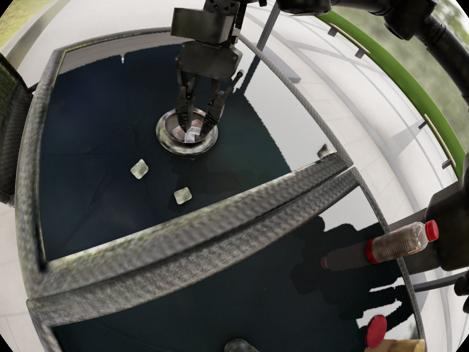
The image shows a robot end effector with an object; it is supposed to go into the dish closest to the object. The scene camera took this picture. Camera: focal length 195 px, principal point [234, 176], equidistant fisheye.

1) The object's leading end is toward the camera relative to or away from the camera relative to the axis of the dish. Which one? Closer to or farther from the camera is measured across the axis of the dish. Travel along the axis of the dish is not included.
Toward
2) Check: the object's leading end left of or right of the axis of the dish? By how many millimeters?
Right, 15 mm
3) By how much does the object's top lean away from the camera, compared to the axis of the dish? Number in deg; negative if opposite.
+26
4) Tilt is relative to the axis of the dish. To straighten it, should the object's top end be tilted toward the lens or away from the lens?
Toward the lens, 26 degrees.
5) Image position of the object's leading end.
[195, 131]
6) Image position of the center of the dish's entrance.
[187, 124]
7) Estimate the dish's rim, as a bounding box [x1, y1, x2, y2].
[164, 108, 211, 142]
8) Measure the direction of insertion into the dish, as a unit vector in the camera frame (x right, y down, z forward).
[-0.28, 0.47, 0.84]
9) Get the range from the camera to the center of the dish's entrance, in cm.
37.5 cm
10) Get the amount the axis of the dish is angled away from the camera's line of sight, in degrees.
43 degrees
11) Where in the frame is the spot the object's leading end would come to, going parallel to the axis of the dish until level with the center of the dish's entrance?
[194, 135]
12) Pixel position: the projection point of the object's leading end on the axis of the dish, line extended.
[188, 120]
